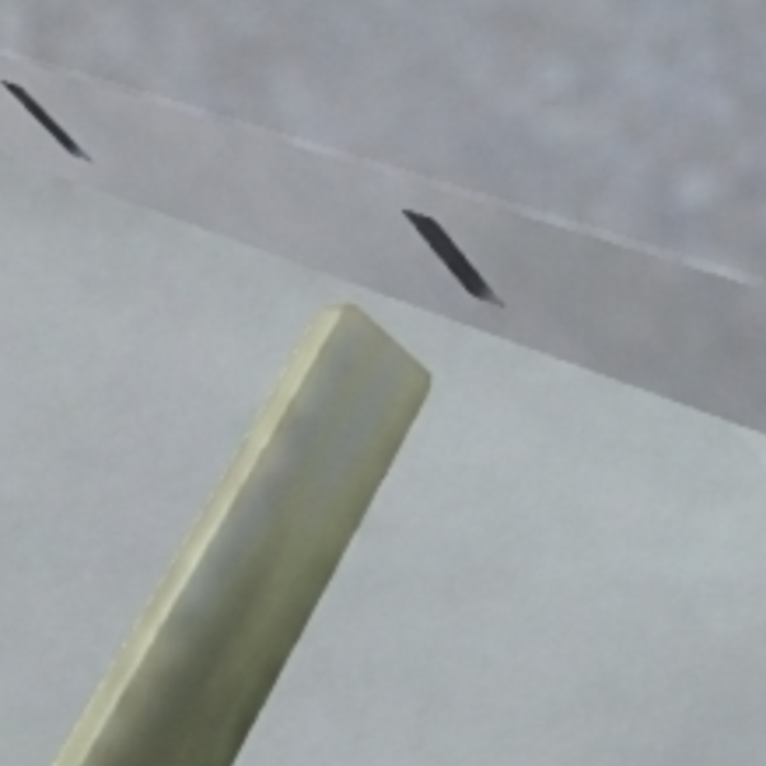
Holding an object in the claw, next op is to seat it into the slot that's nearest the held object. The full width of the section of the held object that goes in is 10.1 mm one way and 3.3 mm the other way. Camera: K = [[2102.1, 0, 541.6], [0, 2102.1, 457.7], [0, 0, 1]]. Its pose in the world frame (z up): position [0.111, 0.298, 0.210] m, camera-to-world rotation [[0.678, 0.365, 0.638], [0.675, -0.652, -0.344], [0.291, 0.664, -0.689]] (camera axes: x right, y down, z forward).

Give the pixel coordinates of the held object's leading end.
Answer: (380, 340)

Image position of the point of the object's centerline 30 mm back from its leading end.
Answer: (166, 722)

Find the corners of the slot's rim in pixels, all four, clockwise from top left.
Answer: (397, 207), (434, 218), (506, 308), (470, 295)

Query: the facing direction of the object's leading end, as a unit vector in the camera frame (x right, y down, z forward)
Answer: [0.43, -0.83, 0.36]

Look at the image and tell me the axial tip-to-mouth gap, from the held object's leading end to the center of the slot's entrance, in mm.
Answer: 10 mm

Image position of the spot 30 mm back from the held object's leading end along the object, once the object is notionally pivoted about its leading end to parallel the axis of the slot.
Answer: (115, 699)

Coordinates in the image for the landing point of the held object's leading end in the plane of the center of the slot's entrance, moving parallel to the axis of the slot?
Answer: (461, 230)

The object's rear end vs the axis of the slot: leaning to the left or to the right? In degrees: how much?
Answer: Right, 7°

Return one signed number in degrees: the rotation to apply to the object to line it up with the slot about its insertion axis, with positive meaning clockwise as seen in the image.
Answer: 11

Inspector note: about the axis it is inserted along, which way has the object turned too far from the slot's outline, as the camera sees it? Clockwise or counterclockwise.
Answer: counterclockwise

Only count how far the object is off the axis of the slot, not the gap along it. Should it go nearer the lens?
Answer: No

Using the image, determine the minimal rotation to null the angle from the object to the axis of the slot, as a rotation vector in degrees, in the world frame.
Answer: [10, -3, 0]

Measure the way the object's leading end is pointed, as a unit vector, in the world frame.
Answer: [0.21, 0.71, -0.67]

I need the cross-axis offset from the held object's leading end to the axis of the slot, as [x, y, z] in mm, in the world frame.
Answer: [4.0, -3.7, -3.8]

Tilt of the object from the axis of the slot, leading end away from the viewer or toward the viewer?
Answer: Away

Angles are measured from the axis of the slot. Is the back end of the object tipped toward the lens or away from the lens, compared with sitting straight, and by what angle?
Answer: Toward the lens, 8°

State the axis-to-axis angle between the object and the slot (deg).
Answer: 10°
